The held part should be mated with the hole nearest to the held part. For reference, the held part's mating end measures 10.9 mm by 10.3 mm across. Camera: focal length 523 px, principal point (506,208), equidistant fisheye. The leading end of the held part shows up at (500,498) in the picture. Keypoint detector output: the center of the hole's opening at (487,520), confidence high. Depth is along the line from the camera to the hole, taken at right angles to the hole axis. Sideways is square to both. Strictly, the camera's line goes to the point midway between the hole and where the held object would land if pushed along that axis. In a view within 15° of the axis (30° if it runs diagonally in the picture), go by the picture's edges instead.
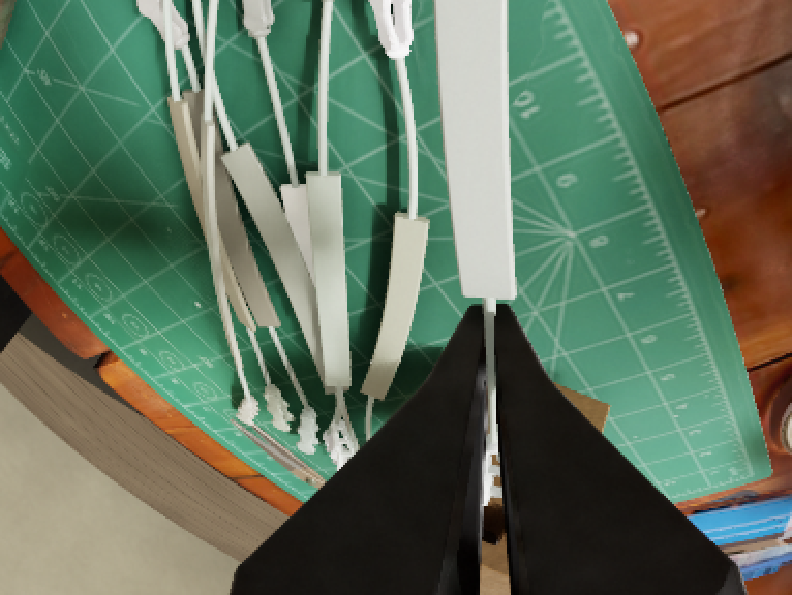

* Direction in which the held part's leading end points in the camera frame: [0.05, 0.85, 0.53]
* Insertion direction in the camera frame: [-0.19, 0.80, 0.57]
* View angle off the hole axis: 22°
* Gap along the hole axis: 5.1 mm
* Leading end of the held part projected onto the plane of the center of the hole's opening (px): (497,504)
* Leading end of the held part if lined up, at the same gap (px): (489,514)

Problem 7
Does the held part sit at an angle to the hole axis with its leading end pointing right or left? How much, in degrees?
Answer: Right, 14°

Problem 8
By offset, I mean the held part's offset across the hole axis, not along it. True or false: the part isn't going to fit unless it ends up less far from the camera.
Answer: True

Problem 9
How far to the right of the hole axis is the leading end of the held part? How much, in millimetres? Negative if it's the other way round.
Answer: 0.6

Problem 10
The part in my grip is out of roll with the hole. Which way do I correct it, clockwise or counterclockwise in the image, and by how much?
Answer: Clockwise, by 11°.

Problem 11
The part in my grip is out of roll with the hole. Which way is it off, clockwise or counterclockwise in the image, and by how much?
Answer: Counterclockwise, by 11°.

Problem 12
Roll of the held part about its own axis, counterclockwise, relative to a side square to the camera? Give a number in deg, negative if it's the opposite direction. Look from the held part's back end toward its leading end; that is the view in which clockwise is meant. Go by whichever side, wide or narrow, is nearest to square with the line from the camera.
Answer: -18
